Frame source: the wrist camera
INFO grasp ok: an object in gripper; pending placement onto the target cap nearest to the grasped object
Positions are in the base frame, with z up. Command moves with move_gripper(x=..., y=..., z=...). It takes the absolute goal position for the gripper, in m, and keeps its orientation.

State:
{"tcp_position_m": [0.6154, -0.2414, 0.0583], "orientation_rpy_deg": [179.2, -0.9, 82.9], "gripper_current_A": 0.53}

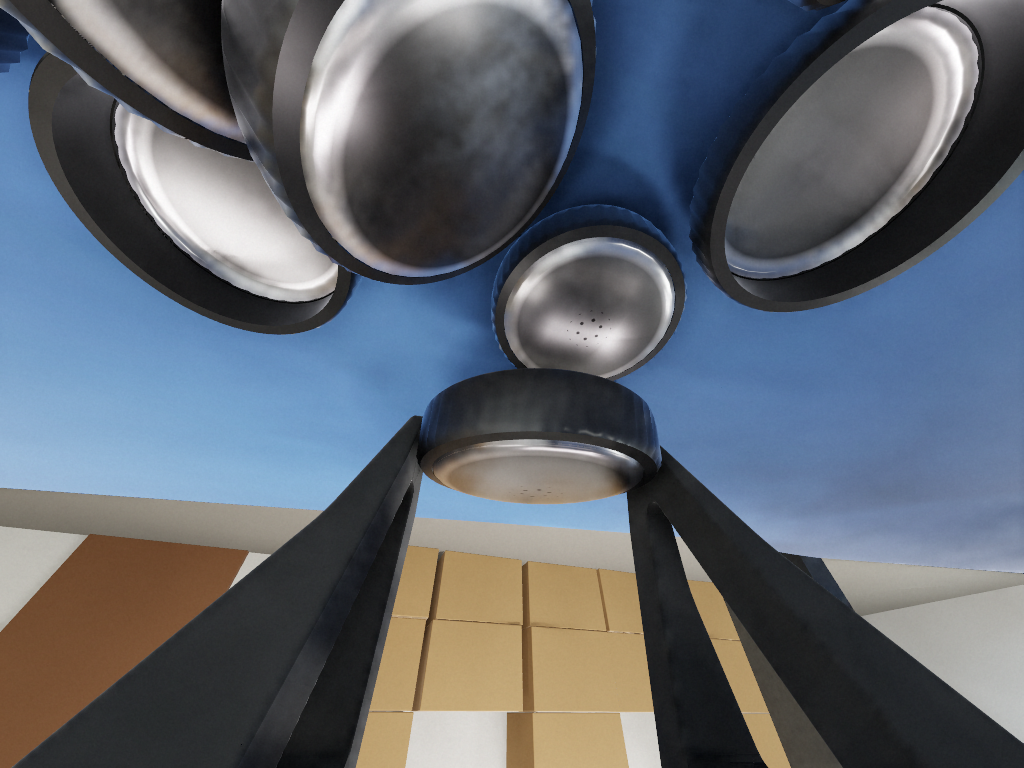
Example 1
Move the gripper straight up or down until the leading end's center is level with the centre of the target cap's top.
move_gripper(x=0.6154, y=-0.2414, z=0.0332)
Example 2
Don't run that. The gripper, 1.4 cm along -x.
move_gripper(x=0.6014, y=-0.2414, z=0.0583)
